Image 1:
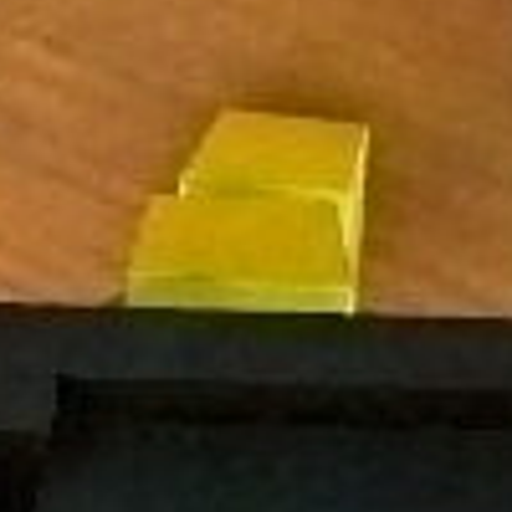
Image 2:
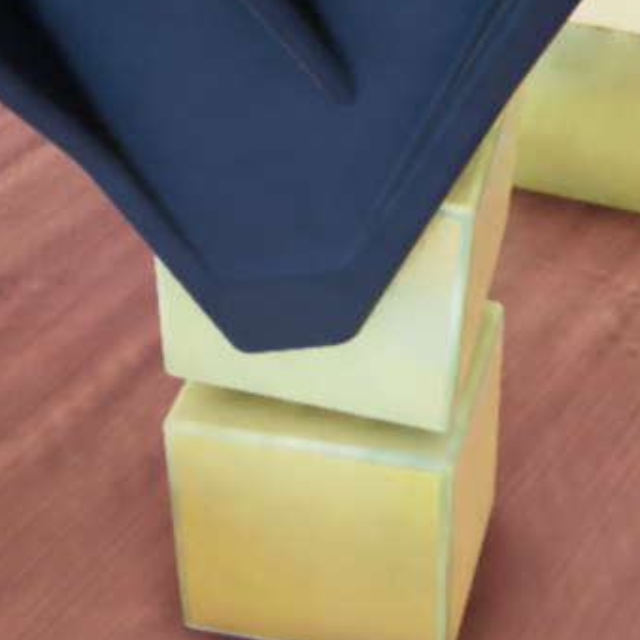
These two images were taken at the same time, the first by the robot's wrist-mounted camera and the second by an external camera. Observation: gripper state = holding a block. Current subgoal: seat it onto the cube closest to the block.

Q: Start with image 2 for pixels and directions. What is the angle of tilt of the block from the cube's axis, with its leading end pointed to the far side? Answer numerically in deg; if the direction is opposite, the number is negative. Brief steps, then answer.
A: If it were straight, the block would be seen about 55° from end-on
It's seen about 43° from end-on
Its back end leans 55 - 43 = 12° to the near side, so its leading end points to the far side
So: 12
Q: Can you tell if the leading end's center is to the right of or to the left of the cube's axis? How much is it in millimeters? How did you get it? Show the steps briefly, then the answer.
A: Leading end at (342, 295), cube at (341, 357)
Gap along the axis ≈ 6.0 mm
Pushed straight on, it lands at (343, 342)
Its miss has a component of 2.2 px right
Scale that way ≈ 9.64 px/mm
Offset = 2.2 / 9.64 = 0.2 mm
So: 0.2 mm right
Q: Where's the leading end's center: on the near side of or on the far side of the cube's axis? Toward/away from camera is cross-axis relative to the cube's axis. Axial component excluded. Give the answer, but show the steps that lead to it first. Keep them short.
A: Image 2: leading end at (342, 295), cube at (341, 357)
Image 1: leading end at (238, 287), cube at (261, 267)
Let g be the gap along the axis, d the offset away from image 2's camera, and s the offset to the right in image 2
s ≈ 0.2 mm
In image 2 it looks 6.4 mm out along the axis: 0.8 g + 0.6 d = 6.4
In image 1 it looks -2.3 mm across the axis (right is positive): -0.86 d - 0.51 s = -2.3
Solving: g = 6.1 mm, d = 2.6 mm
So: Far side
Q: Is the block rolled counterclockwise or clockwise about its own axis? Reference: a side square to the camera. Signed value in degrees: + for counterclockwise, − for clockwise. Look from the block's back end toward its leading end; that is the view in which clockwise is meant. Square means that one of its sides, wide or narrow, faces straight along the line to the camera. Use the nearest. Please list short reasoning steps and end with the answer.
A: Across its leading end, its midline runs from (206, 267) to (480, 323)
Square to the camera, that would run from (201, 289) to (482, 301)
So it's rolled about 12° clockwise
So: -12
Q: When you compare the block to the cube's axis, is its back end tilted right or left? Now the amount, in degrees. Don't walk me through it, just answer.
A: 2° right
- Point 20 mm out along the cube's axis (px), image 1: (236, 338)
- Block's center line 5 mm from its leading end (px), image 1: (238, 302)
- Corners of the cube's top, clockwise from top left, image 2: (243, 262), (507, 298), (456, 468), (158, 424)
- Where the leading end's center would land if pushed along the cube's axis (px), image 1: (245, 268)
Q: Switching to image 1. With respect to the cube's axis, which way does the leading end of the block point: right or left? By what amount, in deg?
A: 9° left
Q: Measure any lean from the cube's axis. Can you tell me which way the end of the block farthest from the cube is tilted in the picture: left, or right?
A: Right
